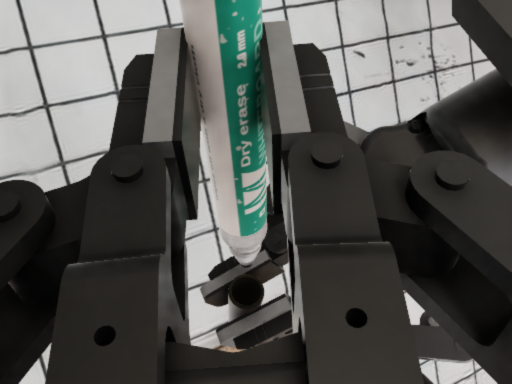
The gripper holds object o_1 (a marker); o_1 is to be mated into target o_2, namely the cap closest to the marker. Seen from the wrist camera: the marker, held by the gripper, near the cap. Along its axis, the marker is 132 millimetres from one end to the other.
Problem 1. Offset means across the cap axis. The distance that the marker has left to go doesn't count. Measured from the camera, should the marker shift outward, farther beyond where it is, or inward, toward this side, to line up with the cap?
Outward

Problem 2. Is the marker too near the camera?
Yes

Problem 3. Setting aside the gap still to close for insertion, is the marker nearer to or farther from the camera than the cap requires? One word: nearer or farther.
nearer

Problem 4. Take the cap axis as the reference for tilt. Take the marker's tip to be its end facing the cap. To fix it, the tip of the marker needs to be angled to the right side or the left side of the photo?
It needs to be angled to the left side.

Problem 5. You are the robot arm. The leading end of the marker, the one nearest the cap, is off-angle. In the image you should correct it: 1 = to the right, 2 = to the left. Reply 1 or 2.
2

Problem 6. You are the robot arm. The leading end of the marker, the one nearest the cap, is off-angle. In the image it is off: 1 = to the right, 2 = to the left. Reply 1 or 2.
1

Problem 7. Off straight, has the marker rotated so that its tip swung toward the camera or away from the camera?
Toward the camera

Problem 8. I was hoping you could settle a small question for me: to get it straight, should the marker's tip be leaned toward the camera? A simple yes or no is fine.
No

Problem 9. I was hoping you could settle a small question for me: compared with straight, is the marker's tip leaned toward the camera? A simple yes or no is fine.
Yes

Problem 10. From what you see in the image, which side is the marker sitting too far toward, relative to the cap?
The left

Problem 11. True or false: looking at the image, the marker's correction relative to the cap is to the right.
True

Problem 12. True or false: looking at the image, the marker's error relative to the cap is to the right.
False
